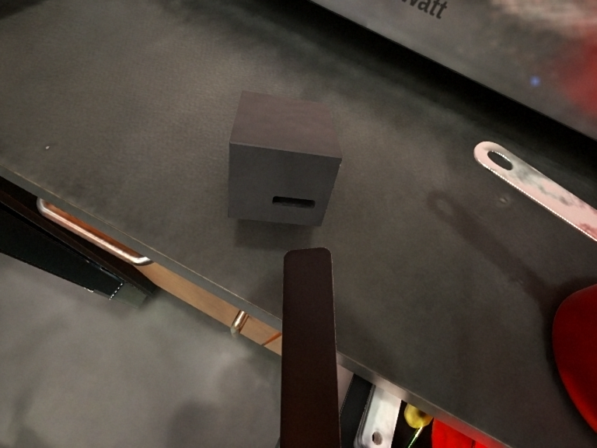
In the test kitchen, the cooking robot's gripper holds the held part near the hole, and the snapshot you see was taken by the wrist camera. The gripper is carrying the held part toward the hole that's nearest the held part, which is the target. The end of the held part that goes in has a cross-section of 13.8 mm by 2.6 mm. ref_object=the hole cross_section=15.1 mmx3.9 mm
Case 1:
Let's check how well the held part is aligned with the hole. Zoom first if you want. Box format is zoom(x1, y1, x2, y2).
zoom(100, 98, 450, 448)
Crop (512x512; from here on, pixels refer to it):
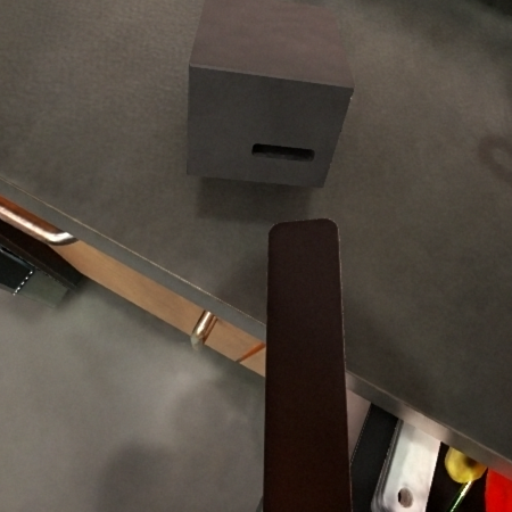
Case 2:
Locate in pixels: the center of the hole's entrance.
(283, 153)
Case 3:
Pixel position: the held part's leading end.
(303, 222)
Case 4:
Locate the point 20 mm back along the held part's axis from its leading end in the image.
(304, 311)
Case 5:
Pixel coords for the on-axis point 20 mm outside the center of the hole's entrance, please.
(287, 214)
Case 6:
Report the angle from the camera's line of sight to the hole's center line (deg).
39
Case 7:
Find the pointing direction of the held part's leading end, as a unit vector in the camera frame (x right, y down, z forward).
[0.01, -0.67, 0.74]
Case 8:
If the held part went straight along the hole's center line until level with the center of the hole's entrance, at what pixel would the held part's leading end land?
(296, 149)
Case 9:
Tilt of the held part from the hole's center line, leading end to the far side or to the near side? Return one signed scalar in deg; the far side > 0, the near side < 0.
1
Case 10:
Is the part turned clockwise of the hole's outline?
No.
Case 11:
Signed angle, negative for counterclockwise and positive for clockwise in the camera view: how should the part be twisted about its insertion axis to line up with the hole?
18°
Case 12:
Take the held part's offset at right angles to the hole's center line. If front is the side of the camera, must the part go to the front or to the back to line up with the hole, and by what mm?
To the back, 0.8 mm.
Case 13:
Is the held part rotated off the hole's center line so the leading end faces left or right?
Right
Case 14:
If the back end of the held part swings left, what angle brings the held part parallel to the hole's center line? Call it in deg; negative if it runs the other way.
-3
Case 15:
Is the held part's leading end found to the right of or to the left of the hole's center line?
Right
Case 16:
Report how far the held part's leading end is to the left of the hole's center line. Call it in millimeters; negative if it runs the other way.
-3.1
